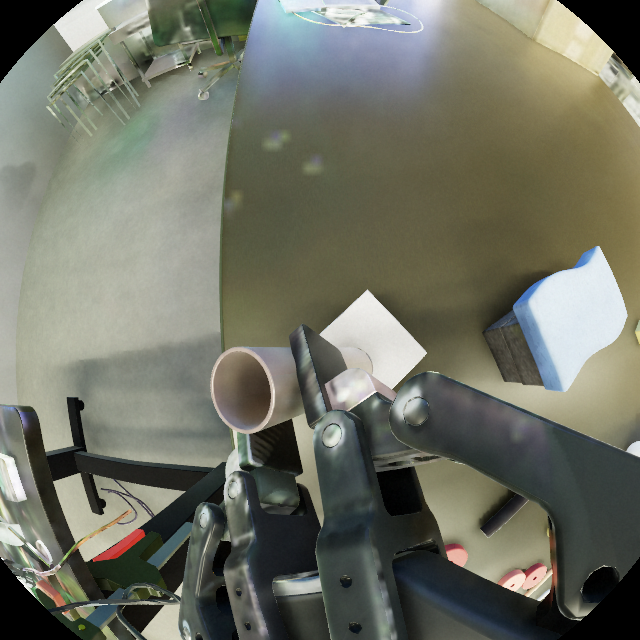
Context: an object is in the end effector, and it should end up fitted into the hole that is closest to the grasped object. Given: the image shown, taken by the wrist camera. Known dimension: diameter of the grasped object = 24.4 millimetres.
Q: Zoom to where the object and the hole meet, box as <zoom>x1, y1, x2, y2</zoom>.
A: <zoom>250, 180, 520, 450</zoom>
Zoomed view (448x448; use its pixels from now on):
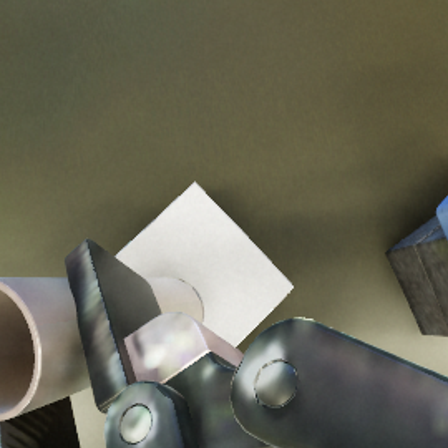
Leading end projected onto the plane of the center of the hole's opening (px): (166, 313)
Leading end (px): (167, 314)
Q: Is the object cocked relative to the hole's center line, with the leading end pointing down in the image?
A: No
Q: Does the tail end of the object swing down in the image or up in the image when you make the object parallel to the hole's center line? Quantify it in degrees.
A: 3° up
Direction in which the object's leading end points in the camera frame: [0.44, 0.09, 0.89]
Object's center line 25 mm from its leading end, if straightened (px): (174, 315)
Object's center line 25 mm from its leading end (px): (137, 320)
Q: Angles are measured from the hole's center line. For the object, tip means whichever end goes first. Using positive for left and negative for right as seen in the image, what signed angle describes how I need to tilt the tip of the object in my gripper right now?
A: 24°
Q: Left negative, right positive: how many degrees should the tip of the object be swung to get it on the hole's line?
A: -24°
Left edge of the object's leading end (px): (134, 313)
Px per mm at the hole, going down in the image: 2.9
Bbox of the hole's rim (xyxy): [130, 276, 204, 350]
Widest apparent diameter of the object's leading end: 72 px
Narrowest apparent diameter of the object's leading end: 68 px
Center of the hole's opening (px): (167, 313)
